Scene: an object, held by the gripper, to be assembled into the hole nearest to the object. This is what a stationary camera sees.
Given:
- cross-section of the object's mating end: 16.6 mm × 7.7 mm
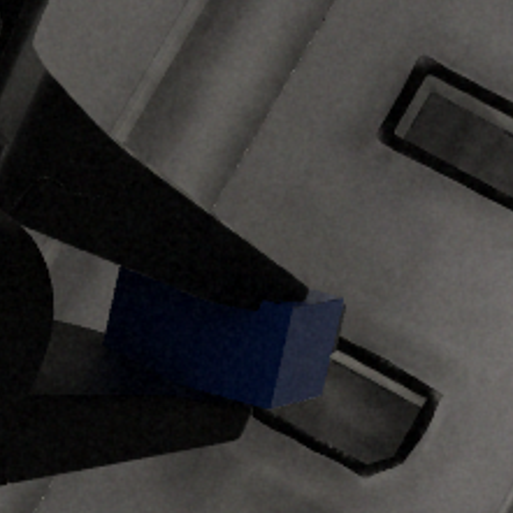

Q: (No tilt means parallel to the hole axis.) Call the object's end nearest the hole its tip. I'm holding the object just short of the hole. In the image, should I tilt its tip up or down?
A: Down
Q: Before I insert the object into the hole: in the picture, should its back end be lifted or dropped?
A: Lifted
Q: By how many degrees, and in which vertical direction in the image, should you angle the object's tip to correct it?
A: 16° down
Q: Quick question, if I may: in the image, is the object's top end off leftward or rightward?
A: It is off 15° leftward.
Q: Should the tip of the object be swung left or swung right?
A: It should be swung left.
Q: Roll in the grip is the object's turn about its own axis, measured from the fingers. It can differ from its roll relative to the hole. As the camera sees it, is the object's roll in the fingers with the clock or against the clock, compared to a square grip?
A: against the clock
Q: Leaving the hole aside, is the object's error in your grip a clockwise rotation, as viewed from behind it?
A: No
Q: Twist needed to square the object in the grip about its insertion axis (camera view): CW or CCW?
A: CW
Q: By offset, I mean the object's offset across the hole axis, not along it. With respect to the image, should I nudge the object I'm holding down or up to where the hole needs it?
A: down
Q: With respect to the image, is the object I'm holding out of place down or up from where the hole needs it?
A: up
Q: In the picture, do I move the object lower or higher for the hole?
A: Move it lower in the picture.
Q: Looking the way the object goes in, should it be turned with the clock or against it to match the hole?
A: With it
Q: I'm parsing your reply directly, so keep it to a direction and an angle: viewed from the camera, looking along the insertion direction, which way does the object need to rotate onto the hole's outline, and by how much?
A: clockwise 13°
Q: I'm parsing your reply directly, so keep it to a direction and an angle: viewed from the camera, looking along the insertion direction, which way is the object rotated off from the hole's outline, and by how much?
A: counterclockwise 13°
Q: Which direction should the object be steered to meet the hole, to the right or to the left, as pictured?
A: It should be steered to the right.
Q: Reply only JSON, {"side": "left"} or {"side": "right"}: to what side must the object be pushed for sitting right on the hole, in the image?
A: {"side": "right"}
